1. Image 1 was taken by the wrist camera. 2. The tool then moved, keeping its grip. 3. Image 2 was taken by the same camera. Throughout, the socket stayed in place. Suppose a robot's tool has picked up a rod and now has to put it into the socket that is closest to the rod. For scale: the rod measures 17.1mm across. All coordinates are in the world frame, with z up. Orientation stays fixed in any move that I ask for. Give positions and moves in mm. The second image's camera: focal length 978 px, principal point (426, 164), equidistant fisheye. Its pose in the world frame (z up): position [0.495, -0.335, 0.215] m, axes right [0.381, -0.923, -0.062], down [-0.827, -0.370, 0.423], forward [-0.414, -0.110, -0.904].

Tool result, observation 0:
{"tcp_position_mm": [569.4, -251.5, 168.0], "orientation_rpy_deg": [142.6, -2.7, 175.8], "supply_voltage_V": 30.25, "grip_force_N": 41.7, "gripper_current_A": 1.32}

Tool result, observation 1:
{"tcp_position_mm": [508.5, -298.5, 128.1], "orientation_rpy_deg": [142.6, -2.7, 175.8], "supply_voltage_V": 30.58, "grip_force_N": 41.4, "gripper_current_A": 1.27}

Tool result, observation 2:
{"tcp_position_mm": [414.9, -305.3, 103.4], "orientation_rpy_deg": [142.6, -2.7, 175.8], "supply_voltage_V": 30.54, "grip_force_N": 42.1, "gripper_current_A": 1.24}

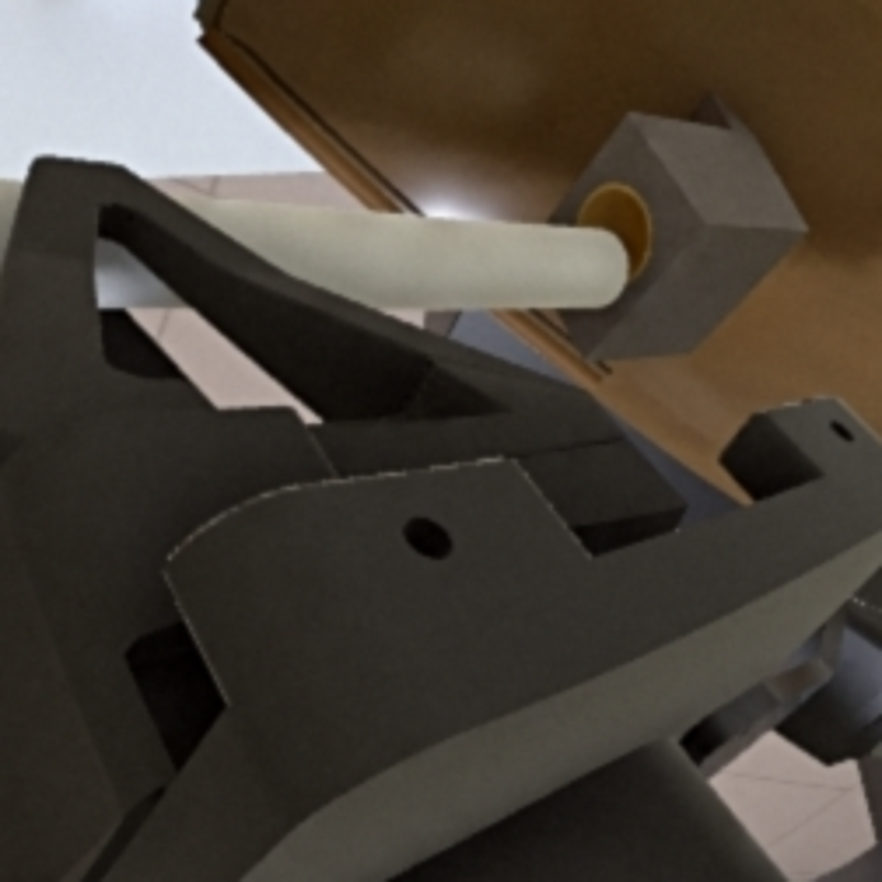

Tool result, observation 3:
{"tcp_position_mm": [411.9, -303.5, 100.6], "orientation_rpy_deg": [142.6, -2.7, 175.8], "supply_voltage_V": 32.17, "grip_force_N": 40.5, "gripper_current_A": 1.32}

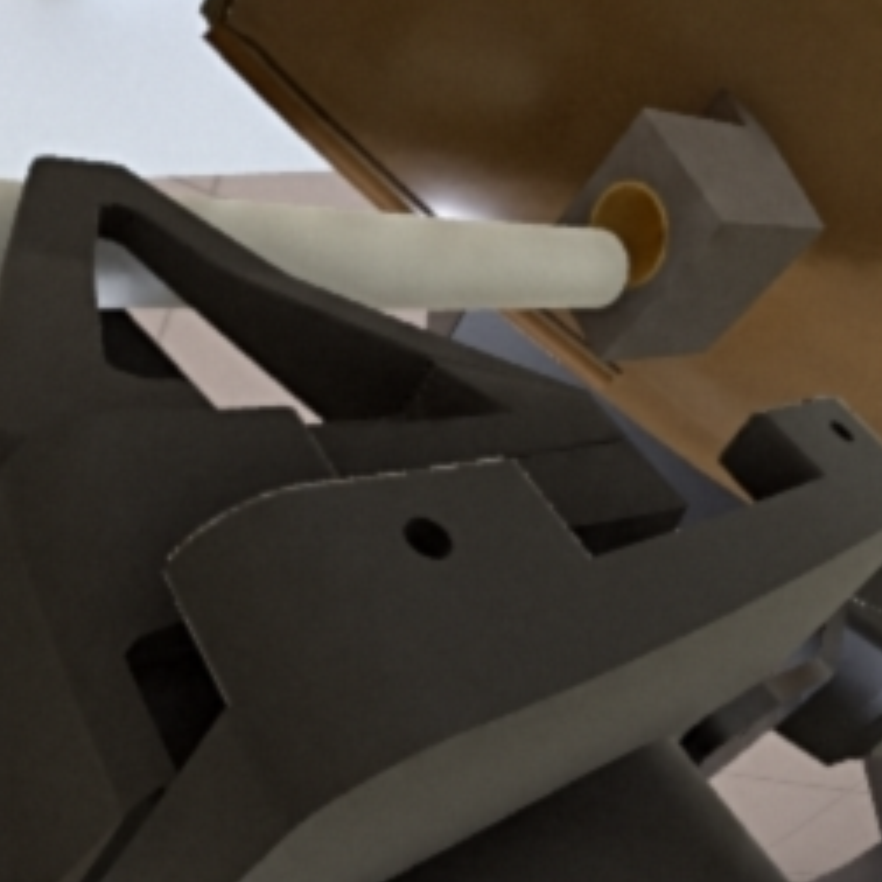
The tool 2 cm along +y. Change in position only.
[0.0, 20.0, 0.0]
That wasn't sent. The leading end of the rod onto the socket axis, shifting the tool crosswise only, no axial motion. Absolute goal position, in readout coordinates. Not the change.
[420.6, -302.9, 99.7]
